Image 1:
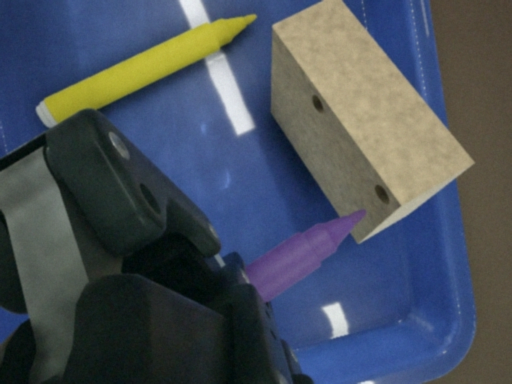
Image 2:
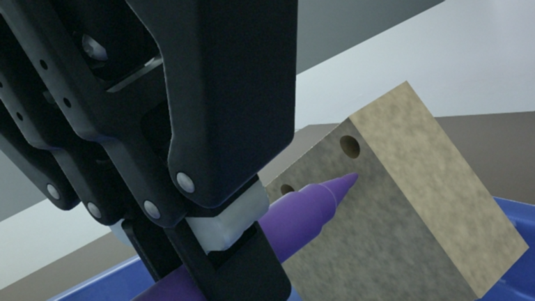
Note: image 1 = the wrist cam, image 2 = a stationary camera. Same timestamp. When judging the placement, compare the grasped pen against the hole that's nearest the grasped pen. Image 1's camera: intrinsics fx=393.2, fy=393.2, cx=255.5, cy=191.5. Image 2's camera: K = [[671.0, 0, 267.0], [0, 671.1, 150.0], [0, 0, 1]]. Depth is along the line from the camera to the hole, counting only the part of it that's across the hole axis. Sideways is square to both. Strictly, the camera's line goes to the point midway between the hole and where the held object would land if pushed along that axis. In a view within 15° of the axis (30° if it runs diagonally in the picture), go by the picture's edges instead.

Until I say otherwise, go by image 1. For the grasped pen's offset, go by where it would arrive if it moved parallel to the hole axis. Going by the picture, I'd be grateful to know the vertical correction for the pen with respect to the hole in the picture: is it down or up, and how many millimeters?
Up, 2.1 mm
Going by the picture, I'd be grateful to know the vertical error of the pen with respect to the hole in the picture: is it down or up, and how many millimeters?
Down, 2.1 mm
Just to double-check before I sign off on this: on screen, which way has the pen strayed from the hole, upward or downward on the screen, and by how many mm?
Downward, 2.1 mm
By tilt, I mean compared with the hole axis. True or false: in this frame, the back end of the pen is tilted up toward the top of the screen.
False
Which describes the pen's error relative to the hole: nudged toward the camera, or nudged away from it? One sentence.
It's nudged away from the camera.
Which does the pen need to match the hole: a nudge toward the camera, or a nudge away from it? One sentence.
It needs a nudge toward the camera.
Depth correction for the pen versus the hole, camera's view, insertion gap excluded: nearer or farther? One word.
nearer
